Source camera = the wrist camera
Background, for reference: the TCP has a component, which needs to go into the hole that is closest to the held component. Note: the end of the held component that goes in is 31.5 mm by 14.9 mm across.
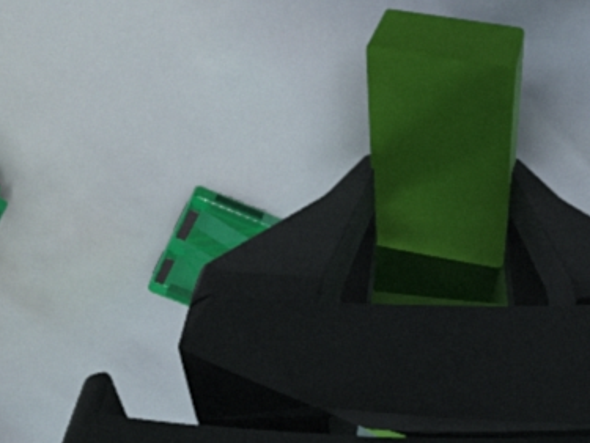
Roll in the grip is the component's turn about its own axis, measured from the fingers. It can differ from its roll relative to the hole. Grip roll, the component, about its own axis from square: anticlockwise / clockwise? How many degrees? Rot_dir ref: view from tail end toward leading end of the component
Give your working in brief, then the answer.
Across its leading end, its midline runs from x=382, y=223 to x=506, y=246
Square in the fingers, that would run from x=380, y=233 to x=507, y=237
So it's rolled about 12° clockwise
Answer: 12° clockwise
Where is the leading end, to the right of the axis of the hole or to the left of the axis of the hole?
left
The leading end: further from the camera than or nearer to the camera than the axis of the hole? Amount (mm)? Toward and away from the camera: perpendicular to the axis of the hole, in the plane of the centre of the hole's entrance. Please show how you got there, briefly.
Leading end at x=443, y=235, hole at x=442, y=269
Gap along the axis ≈ 24.1 mm
Pushed straight in, it lands at x=429, y=294
Its miss has a component of 28.4 px nearer to the camera
Scale that way ≈ 2.85 px/mm
Offset = 28.4 / 2.85 = 10.0 mm
Answer: 10.0 mm nearer
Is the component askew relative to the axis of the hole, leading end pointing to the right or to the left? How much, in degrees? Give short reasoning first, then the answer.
Leading end at x=443, y=235
50 mm back along its center line: x=456, y=69
If it were straight, that would be at x=483, y=71
The difference has a component of 27.2 px to the left
At about 4.96 px/mm, that's 27.2 / 4.96 = 5.5 mm
Its tail end leans asin(5.5 / 50) = 6° that way, so its leading end points to the right
Answer: 6° right
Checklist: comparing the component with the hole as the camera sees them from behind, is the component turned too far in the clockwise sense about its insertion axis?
Yes
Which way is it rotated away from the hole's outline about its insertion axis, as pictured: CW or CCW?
CW
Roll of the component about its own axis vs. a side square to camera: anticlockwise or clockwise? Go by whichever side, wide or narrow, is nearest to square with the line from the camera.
clockwise
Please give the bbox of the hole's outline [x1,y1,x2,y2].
[372, 233, 511, 305]
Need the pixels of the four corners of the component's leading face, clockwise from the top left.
x=389, y=202, x=510, y=224, x=501, y=269, x=374, y=245
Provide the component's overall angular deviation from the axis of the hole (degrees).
6
